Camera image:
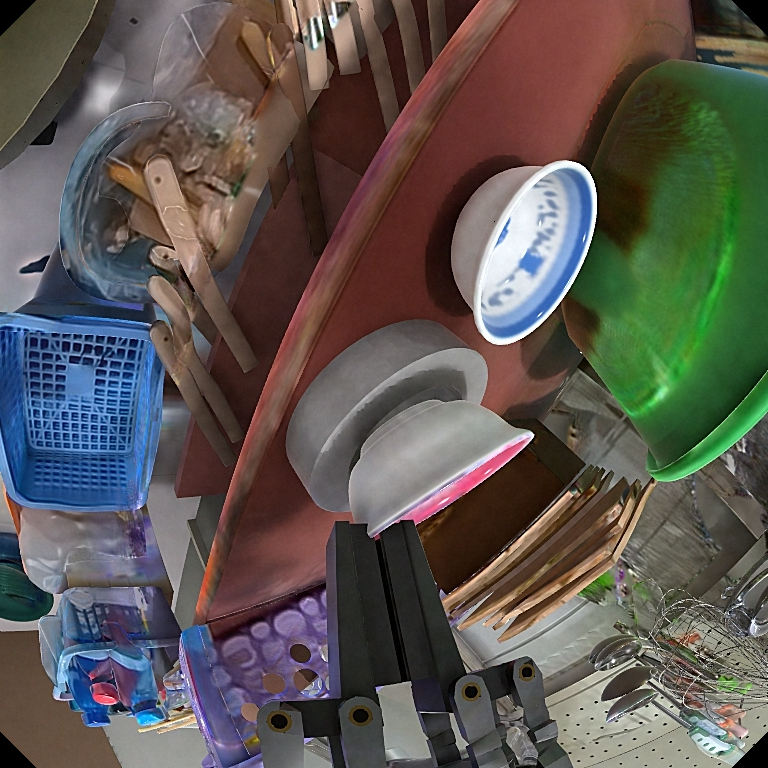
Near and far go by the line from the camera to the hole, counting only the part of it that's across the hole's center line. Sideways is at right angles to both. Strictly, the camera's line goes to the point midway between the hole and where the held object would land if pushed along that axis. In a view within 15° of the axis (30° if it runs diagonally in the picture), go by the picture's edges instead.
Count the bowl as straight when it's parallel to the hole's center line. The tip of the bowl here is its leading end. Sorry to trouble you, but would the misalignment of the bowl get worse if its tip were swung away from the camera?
No
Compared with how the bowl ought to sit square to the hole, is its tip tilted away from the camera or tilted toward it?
Toward it
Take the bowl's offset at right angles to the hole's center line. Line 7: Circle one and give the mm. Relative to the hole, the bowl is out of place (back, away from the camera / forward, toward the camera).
Forward, toward the camera, 30.5 mm
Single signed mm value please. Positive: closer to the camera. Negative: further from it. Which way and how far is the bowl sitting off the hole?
30.5
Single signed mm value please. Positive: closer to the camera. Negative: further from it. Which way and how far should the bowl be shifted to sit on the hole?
-30.5
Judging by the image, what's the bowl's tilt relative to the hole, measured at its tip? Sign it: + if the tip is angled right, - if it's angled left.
8°
